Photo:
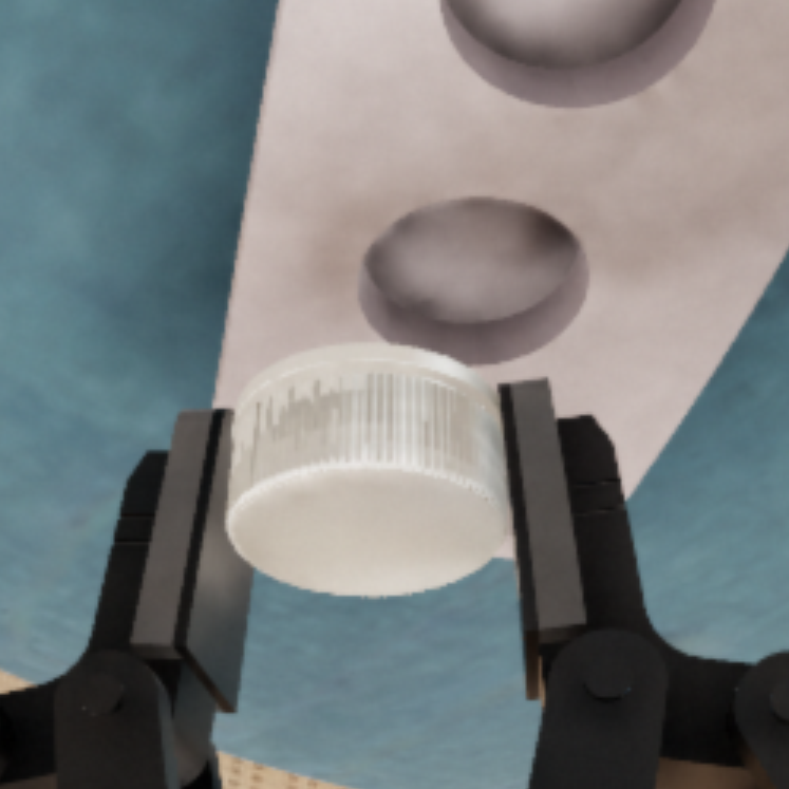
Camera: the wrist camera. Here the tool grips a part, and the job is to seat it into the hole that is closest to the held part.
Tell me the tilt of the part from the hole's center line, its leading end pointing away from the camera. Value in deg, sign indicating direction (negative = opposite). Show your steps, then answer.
If it were straight, the part would be seen about 52° from end-on
It's seen about 55° from end-on
Its tail end leans 55 - 52 = 3° further from the camera, so its leading end points nearer to the camera
=> -3

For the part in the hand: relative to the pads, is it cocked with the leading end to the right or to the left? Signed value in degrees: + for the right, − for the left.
0

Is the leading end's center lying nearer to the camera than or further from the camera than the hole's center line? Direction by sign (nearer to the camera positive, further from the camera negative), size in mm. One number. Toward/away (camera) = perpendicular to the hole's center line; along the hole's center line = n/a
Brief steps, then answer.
Leading end at (369, 427), hole at (473, 288)
Gap along the axis ≈ 30.4 mm
Pushed straight in, it lands at (377, 277)
Its miss has a component of 12.6 px nearer to the camera
Scale that way ≈ 4.54 px/mm
Offset = 12.6 / 4.54 = 2.8 mm
=> 2.8
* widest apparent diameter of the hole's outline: 232 px
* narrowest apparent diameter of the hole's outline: 168 px
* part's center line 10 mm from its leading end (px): (367, 489)
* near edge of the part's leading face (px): (363, 341)
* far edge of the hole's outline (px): (470, 366)
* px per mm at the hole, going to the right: 6.2
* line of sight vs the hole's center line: 44°
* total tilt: 3°
